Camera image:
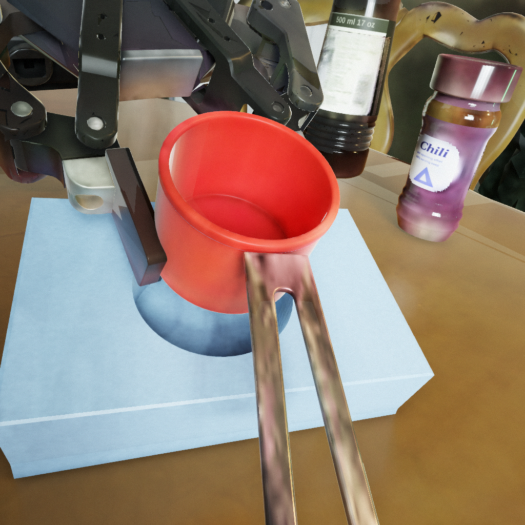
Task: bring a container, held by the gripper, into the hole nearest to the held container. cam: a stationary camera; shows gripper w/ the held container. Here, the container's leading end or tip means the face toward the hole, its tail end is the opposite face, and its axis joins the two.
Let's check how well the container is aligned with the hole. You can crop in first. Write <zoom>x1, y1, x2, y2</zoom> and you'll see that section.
<zoom>0, 100, 310, 410</zoom>
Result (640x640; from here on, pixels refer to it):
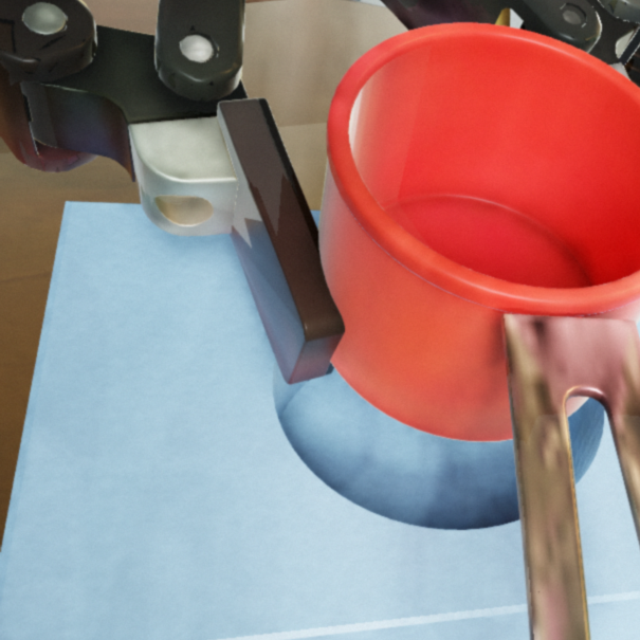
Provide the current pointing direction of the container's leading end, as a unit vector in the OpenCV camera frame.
[-0.28, 0.55, 0.78]
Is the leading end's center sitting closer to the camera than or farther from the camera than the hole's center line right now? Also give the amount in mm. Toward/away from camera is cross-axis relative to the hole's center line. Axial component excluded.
farther, 8.0 mm
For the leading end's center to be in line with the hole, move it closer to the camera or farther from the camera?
closer
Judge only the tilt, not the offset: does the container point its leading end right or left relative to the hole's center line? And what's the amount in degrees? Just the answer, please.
left, 4°
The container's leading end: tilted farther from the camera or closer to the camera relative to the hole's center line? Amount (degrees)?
farther, 7°
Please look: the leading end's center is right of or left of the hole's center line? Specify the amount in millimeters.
right, 0.3 mm
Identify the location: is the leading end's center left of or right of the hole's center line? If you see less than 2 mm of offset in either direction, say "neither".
neither
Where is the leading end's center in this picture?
(466, 308)
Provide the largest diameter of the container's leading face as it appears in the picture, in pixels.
306 px
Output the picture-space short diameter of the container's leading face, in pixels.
241 px
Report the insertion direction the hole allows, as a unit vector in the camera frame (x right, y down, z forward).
[-0.24, 0.67, 0.71]
